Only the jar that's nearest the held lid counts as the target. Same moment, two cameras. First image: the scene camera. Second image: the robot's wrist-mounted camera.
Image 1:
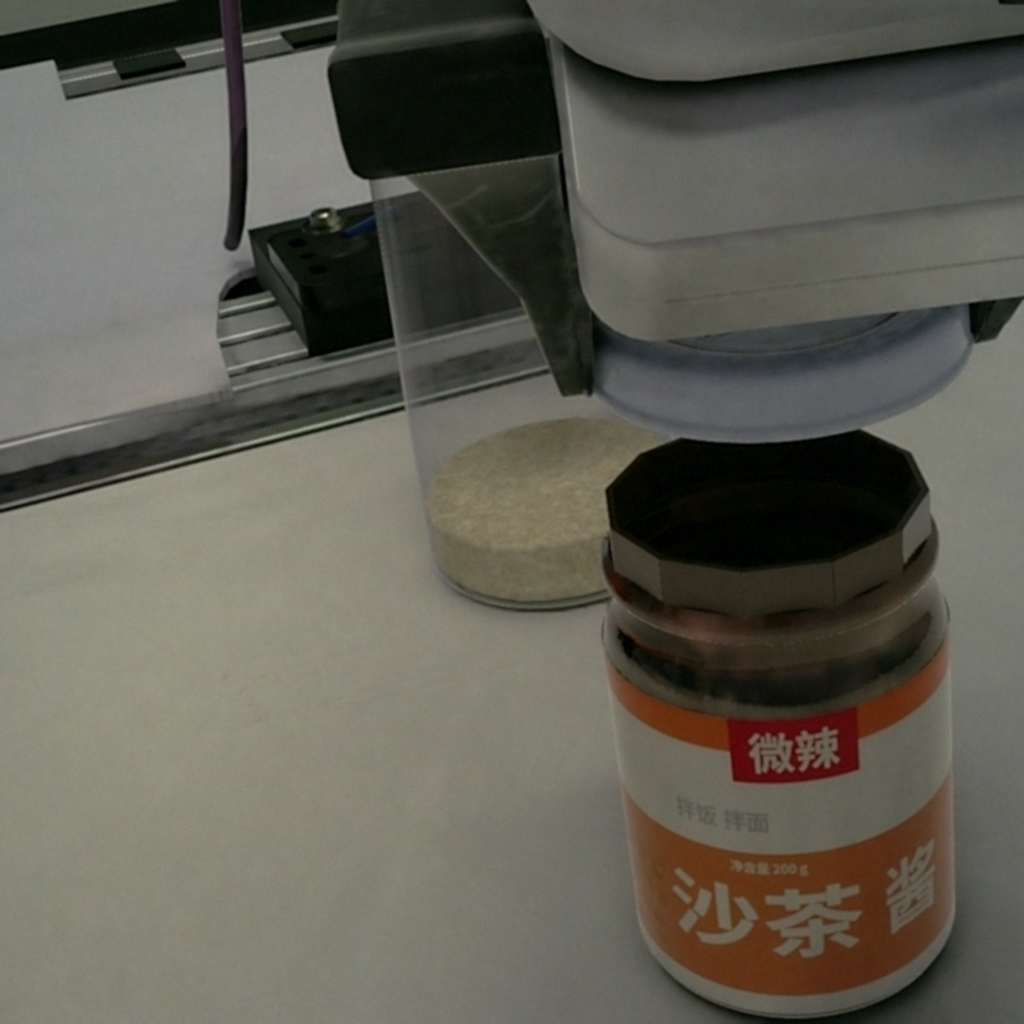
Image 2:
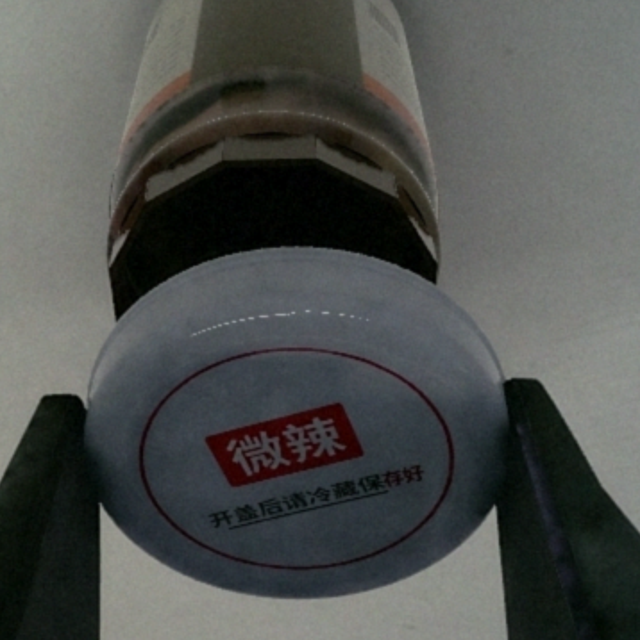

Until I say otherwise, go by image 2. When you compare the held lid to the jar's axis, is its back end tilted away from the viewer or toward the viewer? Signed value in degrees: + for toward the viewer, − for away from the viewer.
-1
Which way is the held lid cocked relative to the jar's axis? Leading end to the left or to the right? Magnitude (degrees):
1° right
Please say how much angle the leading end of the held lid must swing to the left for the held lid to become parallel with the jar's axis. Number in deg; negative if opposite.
1
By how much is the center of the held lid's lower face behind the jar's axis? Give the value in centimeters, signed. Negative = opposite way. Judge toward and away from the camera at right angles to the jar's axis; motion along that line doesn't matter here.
0.25
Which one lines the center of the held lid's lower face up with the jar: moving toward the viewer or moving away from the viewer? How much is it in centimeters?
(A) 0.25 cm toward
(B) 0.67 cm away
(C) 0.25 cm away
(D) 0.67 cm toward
A
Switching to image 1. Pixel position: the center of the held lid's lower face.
[776, 353]
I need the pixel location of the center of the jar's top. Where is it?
[763, 489]
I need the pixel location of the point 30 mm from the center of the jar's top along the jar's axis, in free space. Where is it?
[751, 328]
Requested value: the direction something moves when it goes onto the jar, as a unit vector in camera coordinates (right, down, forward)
[0.13, 0.87, 0.47]
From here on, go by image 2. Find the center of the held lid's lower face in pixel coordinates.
[295, 416]
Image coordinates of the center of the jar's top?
[273, 302]
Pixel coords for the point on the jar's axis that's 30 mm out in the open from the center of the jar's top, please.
[272, 421]
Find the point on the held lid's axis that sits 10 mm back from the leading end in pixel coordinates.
[295, 464]
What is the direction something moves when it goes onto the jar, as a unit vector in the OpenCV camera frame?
[0.03, -0.61, 0.79]
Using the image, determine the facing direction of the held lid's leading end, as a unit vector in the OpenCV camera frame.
[0.04, -0.63, 0.78]
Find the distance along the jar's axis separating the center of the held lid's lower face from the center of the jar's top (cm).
2.62
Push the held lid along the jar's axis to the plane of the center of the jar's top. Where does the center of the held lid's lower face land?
[293, 314]
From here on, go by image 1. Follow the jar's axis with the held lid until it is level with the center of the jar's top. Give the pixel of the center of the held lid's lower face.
[785, 493]
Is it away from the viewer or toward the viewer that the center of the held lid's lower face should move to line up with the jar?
Away
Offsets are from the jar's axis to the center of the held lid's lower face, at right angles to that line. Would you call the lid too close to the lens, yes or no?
Yes
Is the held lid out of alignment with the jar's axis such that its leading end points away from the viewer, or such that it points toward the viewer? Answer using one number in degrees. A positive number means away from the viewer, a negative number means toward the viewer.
1
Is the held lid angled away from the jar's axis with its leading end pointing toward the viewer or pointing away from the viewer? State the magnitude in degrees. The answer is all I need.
1° away
